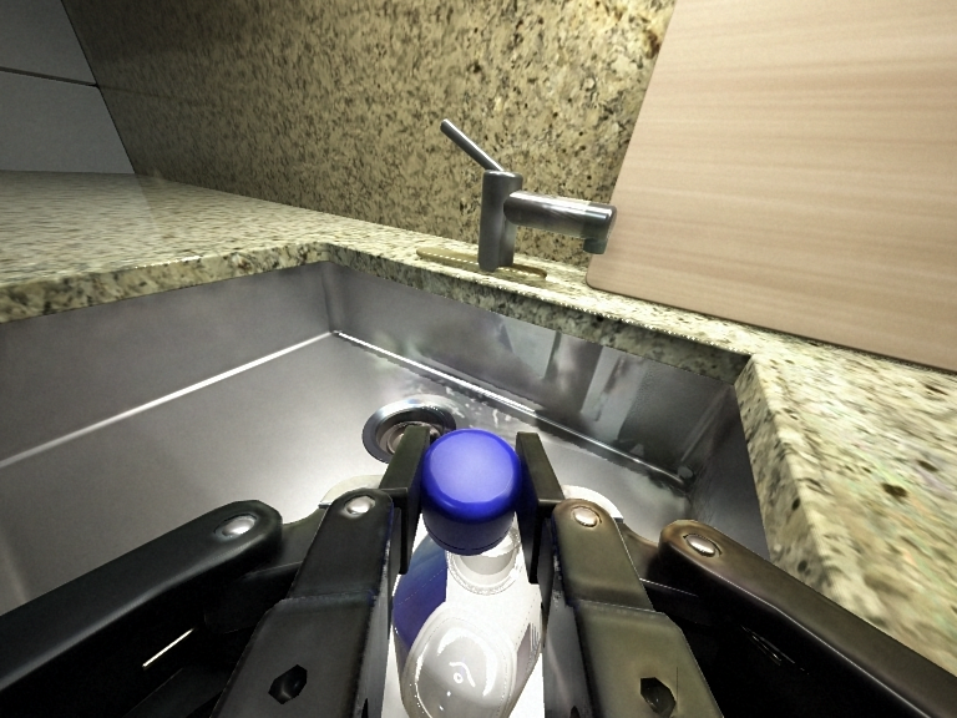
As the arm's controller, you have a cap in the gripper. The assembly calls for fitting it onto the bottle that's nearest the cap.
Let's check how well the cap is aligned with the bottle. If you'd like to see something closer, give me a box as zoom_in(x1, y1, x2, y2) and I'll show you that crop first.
zoom_in(350, 410, 560, 620)
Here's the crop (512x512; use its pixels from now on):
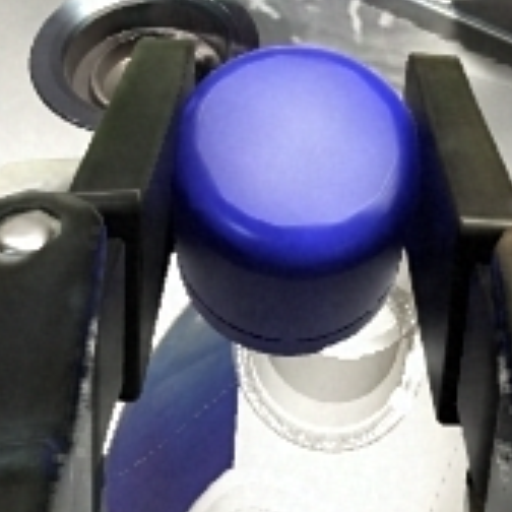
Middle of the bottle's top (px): [342, 263]
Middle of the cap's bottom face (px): [288, 233]
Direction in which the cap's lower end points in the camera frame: [-0.07, 0.81, 0.58]
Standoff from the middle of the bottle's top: 11.9 mm
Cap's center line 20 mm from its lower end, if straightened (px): [298, 132]
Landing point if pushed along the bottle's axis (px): [283, 284]
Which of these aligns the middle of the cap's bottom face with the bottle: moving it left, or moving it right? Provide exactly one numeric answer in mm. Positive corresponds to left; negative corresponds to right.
-7.9
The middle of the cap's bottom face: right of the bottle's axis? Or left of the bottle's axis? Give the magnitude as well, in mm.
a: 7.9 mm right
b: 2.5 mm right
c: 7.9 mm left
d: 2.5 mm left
c
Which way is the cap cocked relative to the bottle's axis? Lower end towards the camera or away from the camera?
Away
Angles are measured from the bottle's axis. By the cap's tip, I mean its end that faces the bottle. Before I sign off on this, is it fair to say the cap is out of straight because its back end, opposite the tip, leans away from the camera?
No
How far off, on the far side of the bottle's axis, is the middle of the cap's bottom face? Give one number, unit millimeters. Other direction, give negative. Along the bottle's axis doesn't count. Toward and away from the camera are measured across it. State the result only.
-4.6
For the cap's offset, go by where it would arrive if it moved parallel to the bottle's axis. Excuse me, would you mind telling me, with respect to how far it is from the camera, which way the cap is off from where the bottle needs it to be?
Too near the camera
